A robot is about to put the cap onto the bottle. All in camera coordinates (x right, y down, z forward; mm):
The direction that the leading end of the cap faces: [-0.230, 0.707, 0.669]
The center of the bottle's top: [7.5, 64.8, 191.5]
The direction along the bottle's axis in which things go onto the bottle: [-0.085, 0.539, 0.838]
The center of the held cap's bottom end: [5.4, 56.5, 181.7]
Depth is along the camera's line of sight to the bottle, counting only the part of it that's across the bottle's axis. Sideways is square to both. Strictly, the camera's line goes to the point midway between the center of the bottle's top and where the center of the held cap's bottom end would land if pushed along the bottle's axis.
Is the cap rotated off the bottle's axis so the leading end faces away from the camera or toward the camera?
toward

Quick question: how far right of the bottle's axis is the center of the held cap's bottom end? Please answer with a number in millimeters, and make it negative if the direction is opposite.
-3.6

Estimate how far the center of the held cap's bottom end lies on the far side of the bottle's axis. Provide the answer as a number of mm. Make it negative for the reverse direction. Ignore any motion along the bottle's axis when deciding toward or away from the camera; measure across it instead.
+0.2

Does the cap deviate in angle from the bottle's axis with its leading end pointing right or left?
left
